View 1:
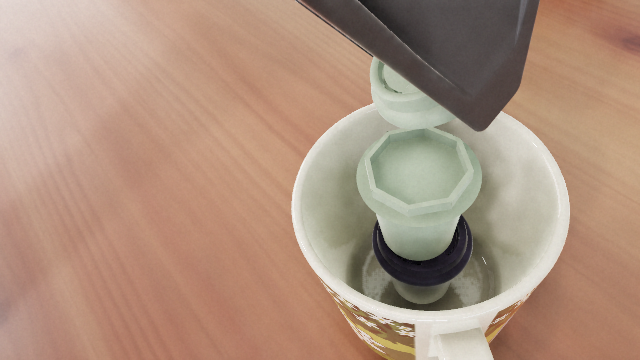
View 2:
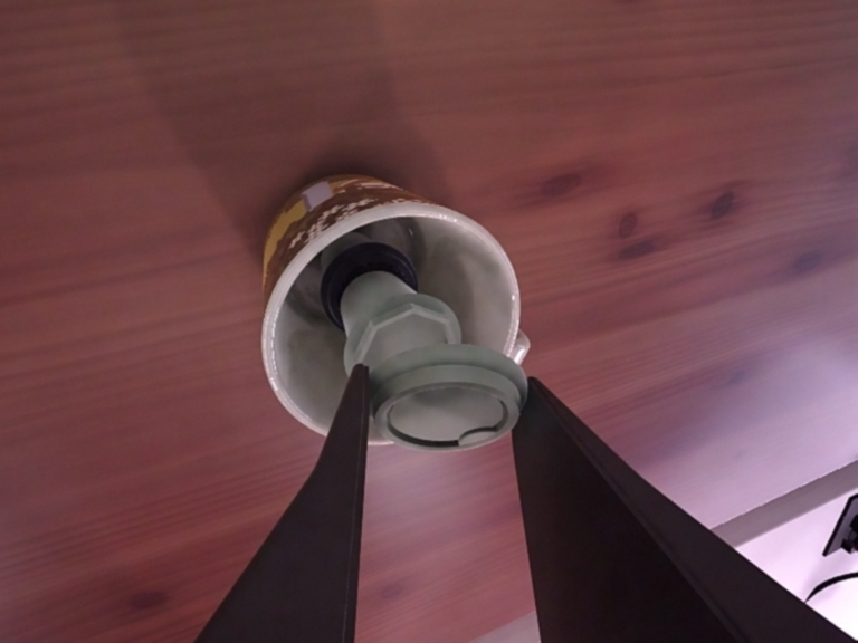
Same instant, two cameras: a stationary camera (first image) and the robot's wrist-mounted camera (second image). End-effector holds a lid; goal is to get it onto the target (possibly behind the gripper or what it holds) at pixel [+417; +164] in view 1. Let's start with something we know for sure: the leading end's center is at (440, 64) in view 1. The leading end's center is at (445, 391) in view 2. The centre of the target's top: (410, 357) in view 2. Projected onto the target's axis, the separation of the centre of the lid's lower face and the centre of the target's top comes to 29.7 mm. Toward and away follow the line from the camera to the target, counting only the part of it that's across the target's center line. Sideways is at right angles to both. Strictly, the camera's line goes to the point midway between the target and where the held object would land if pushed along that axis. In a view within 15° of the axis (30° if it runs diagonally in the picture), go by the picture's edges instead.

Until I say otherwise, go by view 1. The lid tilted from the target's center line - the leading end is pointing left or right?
right
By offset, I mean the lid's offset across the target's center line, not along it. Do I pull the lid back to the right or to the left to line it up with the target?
left
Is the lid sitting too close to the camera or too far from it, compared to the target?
Too far
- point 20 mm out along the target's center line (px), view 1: (417, 115)
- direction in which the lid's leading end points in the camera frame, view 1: [0.63, 0.47, 0.62]
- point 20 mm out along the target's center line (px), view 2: (435, 397)
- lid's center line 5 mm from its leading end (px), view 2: (446, 411)
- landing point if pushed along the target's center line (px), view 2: (403, 331)
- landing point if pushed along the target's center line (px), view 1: (436, 144)
